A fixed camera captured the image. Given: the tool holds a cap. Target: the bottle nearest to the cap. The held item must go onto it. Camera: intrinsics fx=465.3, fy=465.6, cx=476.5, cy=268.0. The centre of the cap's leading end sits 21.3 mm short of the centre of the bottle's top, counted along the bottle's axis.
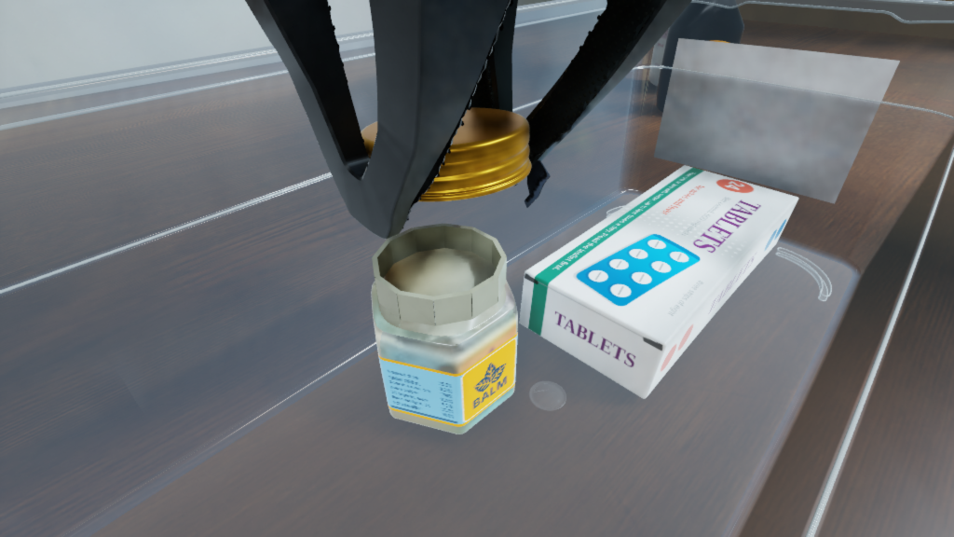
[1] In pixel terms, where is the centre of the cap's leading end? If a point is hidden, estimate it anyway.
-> [448, 171]
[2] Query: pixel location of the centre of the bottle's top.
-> [439, 257]
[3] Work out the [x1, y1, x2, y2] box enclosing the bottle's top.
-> [372, 223, 505, 298]
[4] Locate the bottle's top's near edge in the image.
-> [440, 299]
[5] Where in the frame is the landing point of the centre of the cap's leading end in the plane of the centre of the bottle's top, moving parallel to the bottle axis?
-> [452, 243]
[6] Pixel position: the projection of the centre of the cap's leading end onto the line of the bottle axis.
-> [433, 182]
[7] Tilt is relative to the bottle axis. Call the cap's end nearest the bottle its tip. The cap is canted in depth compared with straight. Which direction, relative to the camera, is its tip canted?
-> Toward the camera
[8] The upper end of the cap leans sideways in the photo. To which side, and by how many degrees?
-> Left, 2.1°
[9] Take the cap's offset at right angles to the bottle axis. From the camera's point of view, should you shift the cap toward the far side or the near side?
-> The near side
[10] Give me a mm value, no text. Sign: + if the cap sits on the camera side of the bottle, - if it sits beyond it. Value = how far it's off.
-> -6.0
